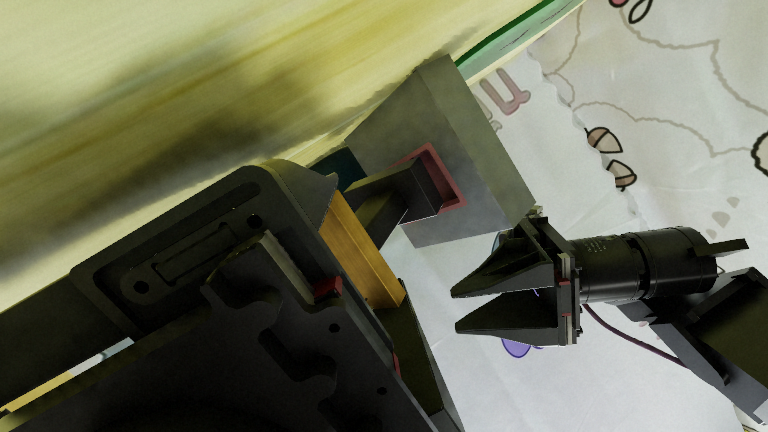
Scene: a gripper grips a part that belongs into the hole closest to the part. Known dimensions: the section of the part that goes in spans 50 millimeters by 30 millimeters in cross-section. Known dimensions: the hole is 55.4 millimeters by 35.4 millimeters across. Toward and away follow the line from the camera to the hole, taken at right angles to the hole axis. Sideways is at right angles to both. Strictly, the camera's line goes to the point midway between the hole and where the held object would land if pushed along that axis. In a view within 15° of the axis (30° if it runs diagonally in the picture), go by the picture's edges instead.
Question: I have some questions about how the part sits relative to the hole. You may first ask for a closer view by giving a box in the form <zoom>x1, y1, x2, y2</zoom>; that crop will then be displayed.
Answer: <zoom>190, 20, 490, 320</zoom>
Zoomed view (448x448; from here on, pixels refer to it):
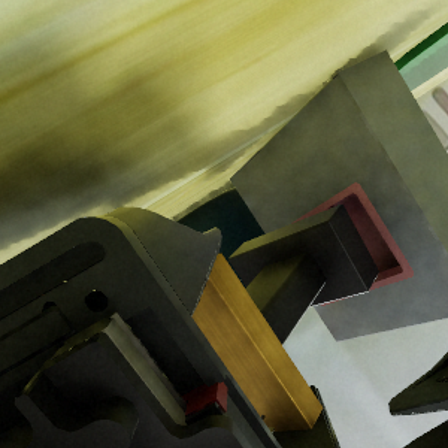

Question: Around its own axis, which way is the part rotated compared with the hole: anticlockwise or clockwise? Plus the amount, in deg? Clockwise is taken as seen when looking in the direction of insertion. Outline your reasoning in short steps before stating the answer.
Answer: Across its leading end, its midline runs from (289, 223) to (327, 287)
Matched to the hole, that would run from (284, 226) to (332, 285)
So it's rolled about 10° clockwise
Final answer: Clockwise, 10°

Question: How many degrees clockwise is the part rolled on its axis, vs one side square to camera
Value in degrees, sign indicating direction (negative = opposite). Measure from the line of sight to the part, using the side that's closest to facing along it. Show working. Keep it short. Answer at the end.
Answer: Across its leading end, its midline runs from (289, 223) to (327, 287)
Square to the camera, that would run from (278, 232) to (339, 279)
So it's rolled about 27° clockwise
Final answer: 27

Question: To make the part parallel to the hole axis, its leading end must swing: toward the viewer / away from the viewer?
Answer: Toward

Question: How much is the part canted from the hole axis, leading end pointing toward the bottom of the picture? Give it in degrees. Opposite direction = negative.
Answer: -10

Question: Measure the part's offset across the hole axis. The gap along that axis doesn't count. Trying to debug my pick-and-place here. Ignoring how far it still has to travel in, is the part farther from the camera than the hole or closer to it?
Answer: Closer
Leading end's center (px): (308, 256)
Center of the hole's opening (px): (336, 252)
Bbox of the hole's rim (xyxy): [281, 191, 404, 300]
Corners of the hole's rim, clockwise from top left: (281, 236), (354, 191), (404, 272), (322, 300)
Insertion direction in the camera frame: [0.67, -0.52, 0.53]
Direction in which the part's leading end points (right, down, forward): [0.42, -0.56, 0.72]
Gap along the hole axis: 16.8 mm
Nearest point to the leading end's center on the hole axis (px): (310, 272)
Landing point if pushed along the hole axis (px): (335, 236)
